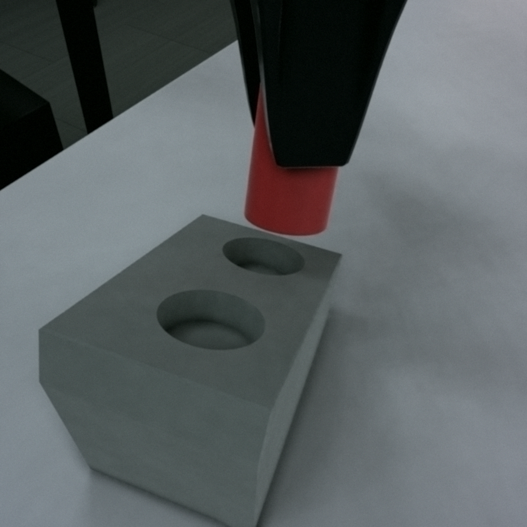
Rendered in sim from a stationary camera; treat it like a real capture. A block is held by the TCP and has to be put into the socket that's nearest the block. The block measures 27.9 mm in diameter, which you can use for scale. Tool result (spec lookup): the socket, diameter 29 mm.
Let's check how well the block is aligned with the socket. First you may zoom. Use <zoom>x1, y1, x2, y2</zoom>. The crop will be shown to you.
<zoom>150, 140, 360, 350</zoom>
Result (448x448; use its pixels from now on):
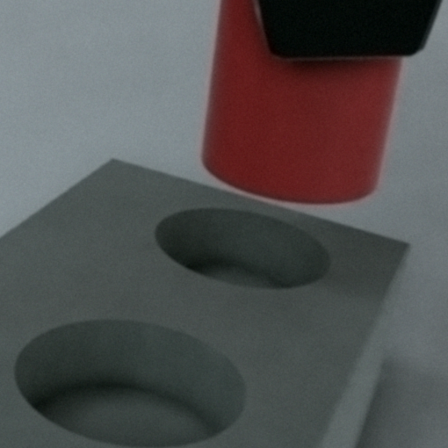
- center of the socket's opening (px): (243, 245)
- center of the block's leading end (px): (289, 171)
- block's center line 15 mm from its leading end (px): (304, 77)
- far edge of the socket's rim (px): (251, 212)
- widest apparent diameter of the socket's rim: 179 px
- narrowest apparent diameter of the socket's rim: 74 px
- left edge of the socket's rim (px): (155, 227)
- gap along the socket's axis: 15 mm
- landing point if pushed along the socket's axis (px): (271, 255)
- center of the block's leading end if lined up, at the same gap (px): (260, 161)
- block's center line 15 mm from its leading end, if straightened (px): (309, 78)
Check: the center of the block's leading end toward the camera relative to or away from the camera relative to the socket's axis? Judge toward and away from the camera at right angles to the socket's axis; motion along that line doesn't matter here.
toward
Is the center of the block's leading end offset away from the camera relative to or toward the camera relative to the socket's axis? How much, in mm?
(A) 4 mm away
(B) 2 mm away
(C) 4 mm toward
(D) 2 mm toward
D
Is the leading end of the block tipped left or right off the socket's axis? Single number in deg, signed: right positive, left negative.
+3
